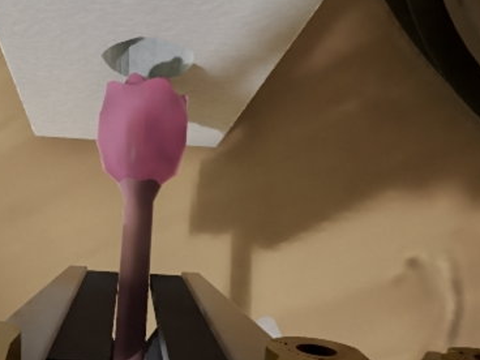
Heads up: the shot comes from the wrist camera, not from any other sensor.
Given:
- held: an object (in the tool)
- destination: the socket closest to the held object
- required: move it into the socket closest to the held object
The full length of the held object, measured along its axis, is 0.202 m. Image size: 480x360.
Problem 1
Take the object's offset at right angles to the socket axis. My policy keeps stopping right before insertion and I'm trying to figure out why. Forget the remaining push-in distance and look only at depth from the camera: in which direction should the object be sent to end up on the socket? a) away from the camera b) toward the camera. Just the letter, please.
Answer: a
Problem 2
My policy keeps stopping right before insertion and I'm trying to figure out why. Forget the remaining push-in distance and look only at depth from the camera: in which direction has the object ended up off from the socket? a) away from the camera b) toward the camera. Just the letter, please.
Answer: b
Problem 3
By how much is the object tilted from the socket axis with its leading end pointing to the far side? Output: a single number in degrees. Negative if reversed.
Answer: 0
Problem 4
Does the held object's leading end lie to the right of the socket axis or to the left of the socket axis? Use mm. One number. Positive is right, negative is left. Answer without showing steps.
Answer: 0
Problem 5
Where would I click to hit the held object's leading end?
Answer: (146, 84)
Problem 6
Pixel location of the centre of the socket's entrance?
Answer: (148, 60)
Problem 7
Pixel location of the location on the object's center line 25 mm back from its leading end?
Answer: (139, 196)
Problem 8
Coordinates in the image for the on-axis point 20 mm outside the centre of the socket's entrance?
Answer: (144, 148)
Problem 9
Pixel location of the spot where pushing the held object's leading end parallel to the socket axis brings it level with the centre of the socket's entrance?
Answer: (147, 53)
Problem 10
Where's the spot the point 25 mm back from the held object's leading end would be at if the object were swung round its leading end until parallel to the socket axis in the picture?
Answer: (140, 196)
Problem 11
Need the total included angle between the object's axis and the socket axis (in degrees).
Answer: 1
